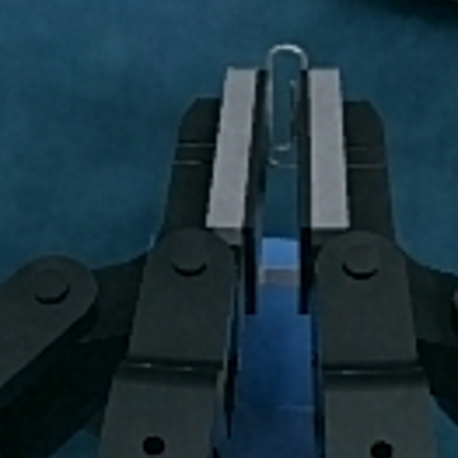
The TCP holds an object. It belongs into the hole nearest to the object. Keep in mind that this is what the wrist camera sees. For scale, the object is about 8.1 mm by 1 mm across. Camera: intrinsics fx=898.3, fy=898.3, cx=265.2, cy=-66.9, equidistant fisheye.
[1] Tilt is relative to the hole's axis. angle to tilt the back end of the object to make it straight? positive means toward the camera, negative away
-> -14°
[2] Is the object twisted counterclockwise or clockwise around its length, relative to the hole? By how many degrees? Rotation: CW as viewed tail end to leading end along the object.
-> Hard to tell from this view: probably between 24 degrees clockwise and 10 degrees counterclockwise. A closer look or another angle would help.
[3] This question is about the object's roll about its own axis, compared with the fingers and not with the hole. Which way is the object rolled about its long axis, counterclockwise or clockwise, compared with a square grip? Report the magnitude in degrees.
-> Can't tell exactly from this view: probably between 5 degrees clockwise and 29 degrees counterclockwise. I'd look again from closer, or from another side.
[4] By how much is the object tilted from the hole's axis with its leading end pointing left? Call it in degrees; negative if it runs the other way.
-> -1
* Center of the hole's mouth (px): [290, 276]
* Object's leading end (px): [283, 168]
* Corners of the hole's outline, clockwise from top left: [262, 268], [318, 270], [318, 285], [260, 282]
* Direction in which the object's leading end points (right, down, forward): [0.01, 0.85, 0.52]
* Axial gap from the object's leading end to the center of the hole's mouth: 28.1 mm
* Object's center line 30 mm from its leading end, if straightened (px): [288, 23]
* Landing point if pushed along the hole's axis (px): [279, 282]
